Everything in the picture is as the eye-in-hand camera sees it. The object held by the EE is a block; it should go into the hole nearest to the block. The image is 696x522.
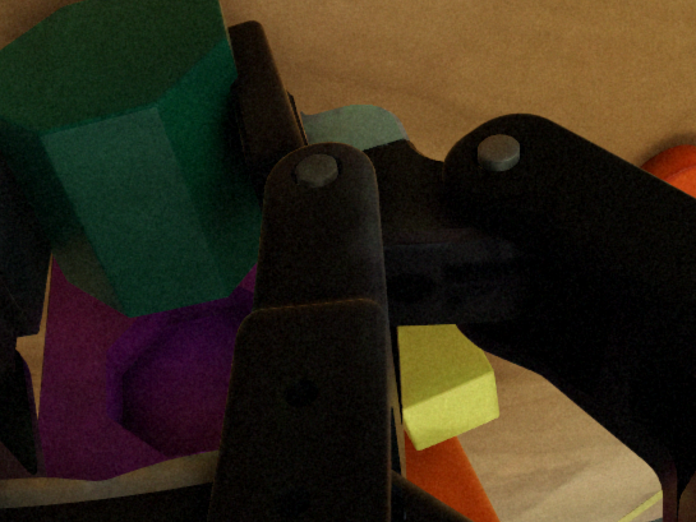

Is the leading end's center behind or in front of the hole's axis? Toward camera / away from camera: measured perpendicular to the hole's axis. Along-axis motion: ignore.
behind
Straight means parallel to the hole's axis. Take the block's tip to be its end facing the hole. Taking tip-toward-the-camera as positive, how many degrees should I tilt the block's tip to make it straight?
-3 degrees
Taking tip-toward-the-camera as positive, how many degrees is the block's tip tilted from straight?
3 degrees
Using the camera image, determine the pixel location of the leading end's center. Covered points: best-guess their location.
[173, 228]
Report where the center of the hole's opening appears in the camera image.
[202, 364]
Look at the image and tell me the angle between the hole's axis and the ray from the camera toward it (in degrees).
34°
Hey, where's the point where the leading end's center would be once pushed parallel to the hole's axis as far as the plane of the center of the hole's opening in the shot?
[211, 322]
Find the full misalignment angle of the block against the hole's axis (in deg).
3°
